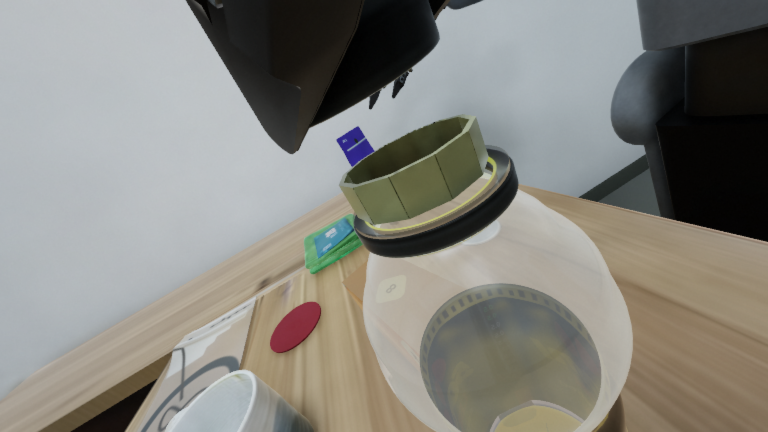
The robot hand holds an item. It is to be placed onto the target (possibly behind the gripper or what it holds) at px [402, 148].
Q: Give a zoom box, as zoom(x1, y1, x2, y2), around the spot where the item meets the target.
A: zoom(210, 0, 580, 370)
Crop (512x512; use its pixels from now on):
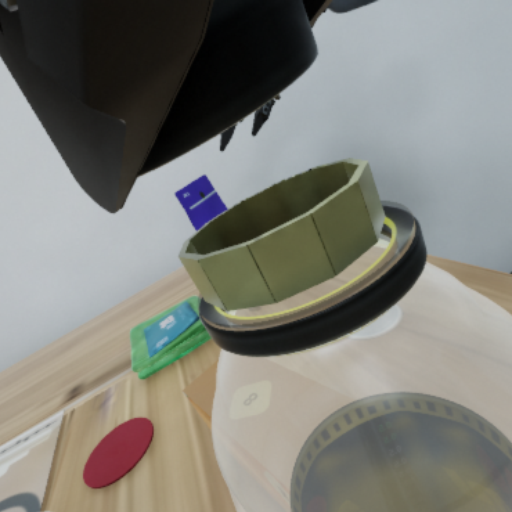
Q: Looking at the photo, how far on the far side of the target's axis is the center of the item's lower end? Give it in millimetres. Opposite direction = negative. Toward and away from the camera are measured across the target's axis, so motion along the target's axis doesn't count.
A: 4.6
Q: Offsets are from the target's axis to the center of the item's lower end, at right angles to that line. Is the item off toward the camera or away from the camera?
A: away from the camera
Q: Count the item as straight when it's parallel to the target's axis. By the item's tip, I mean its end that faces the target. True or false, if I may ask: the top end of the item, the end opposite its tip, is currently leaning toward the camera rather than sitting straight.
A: True
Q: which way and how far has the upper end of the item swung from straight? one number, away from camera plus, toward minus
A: -11°
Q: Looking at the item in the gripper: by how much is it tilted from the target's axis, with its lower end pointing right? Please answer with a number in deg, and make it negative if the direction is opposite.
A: 1
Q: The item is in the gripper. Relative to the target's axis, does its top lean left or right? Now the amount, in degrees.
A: 1 degree left
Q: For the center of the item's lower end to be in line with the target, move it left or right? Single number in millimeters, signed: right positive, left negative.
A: 3.5
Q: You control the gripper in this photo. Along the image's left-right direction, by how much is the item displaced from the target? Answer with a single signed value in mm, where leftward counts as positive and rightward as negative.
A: +3.5 mm
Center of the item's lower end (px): x=202, y=118
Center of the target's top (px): x=266, y=205
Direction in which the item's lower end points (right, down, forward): [0.45, 0.70, 0.55]
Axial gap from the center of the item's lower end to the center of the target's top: 17.2 mm
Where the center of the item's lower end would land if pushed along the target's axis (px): x=246, y=210
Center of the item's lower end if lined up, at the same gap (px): x=220, y=106
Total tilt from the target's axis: 11 degrees
